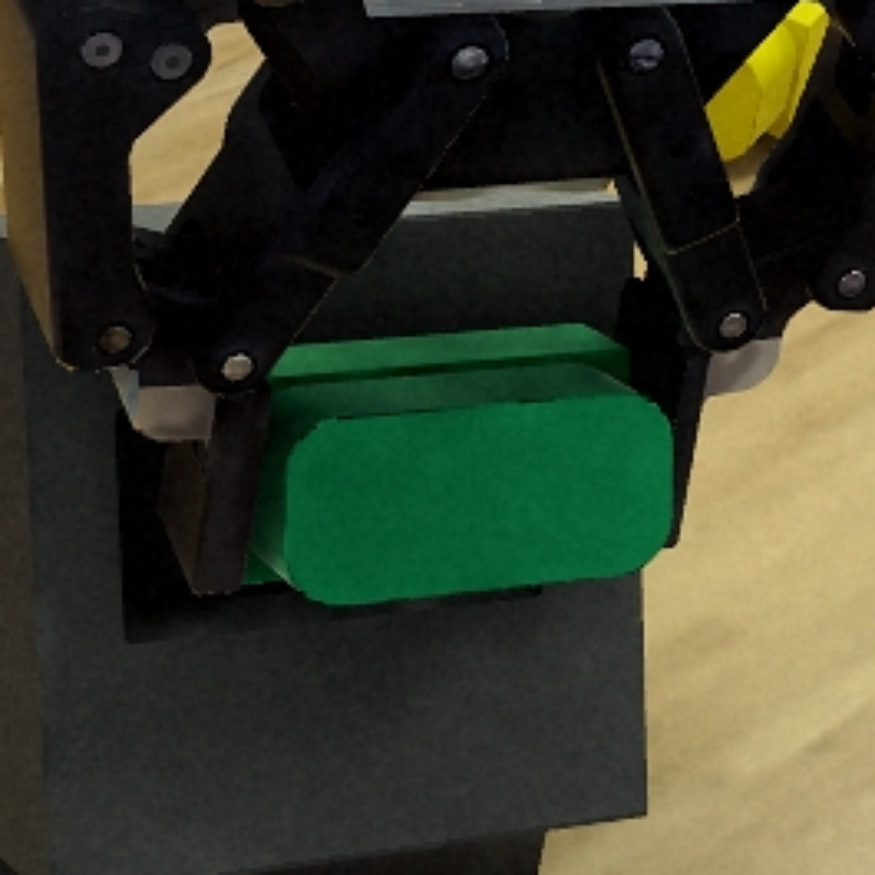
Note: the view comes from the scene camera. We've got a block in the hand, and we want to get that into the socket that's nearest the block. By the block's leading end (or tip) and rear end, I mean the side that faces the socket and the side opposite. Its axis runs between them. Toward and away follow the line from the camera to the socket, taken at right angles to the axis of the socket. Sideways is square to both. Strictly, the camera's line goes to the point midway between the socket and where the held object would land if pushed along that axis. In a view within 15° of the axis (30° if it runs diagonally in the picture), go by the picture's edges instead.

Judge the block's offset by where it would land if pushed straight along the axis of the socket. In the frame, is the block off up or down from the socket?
up
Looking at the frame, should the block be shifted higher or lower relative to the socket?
Lower
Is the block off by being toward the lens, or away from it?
Away from the lens, 2.3 mm.
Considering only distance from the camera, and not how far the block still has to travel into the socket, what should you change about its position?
Move it closer to the camera
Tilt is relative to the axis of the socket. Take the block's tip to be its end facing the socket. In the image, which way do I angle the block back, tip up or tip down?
Tip down
